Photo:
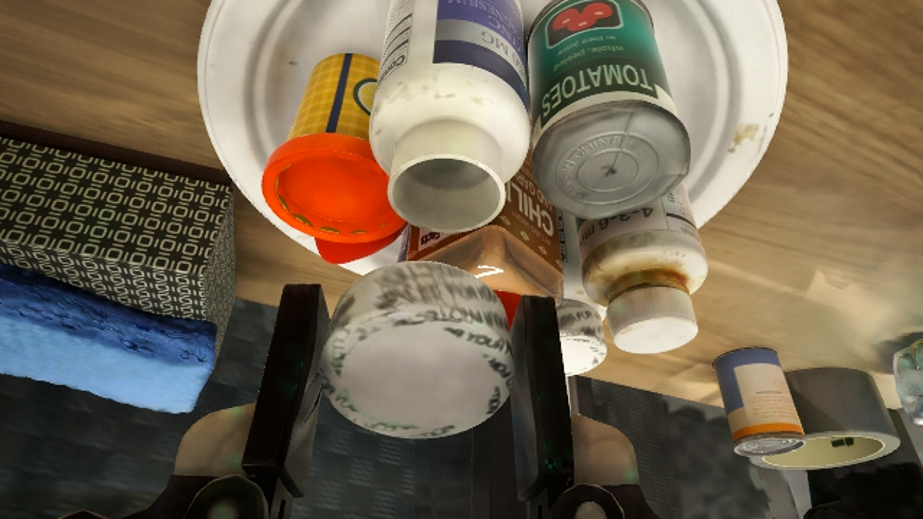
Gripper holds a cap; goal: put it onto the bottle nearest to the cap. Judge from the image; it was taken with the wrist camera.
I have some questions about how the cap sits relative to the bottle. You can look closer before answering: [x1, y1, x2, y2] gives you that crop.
[180, 90, 550, 460]
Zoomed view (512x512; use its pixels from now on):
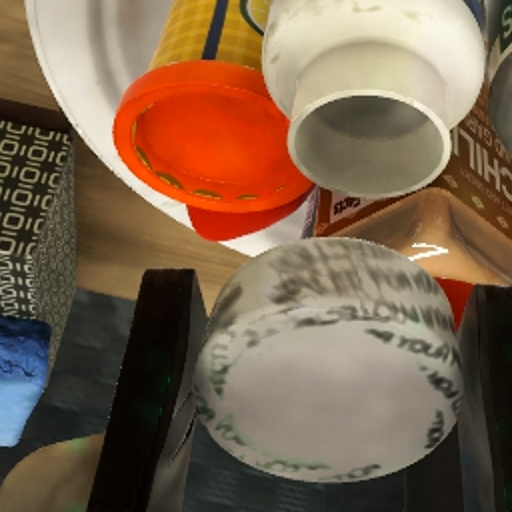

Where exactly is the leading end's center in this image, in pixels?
[334, 325]

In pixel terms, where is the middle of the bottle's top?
[369, 149]

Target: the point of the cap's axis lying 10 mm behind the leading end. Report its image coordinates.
[331, 370]

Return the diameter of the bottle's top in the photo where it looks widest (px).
164

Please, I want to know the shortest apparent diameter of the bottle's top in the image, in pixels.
109

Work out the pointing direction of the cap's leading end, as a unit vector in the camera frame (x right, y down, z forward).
[-0.02, -0.59, 0.81]

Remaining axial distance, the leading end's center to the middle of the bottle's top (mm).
38.1 mm

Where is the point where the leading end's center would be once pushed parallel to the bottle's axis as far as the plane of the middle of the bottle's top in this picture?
[347, 148]

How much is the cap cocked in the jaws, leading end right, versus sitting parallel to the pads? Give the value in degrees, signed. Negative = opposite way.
1

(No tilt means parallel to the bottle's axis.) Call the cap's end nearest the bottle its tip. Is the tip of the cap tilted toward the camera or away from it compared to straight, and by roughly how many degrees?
Away from the camera, 19°

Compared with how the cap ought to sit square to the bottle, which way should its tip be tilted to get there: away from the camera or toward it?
Toward it
